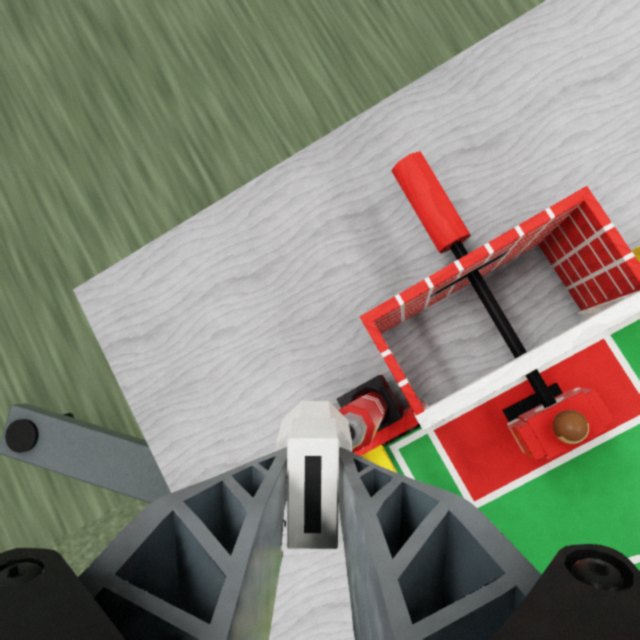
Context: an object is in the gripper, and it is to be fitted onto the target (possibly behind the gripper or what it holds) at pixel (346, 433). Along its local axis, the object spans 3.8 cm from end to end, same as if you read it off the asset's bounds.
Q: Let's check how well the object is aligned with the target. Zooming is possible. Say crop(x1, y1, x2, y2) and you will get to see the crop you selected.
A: crop(260, 370, 390, 500)
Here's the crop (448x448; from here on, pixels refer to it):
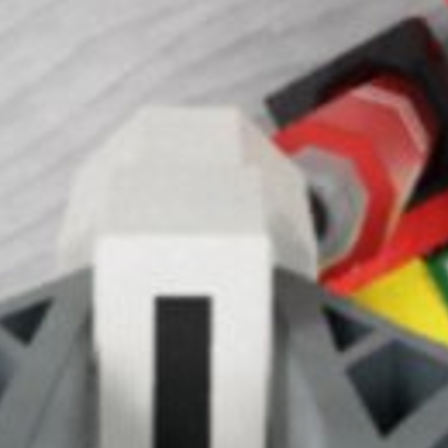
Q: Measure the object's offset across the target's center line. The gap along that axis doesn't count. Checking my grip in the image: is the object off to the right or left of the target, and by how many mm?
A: Left, 7.5 mm
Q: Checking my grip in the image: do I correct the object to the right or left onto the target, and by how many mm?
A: Right, 7.5 mm
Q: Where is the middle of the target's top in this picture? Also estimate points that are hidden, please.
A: (298, 219)
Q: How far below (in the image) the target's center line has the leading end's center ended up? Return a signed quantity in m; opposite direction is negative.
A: -0.0002
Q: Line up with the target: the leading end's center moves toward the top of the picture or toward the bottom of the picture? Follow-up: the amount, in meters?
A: Down, 0.0002 m
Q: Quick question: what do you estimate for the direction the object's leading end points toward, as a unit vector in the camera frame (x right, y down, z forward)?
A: [0.00, -0.08, 1.00]
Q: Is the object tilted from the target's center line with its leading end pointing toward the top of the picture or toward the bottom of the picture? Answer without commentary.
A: Up
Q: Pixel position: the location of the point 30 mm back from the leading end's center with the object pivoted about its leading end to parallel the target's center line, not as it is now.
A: (102, 276)
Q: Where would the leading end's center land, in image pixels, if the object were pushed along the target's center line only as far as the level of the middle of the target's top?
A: (193, 215)
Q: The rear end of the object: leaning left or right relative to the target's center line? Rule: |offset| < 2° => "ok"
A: Right
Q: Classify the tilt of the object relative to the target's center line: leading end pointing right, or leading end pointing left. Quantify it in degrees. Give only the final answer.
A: Left, 9°
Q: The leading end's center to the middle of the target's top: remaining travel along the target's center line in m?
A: Unclear from nearly end-on: probably 0.0000 to 0.0110 m. A side view would help.
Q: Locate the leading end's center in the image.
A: (189, 217)
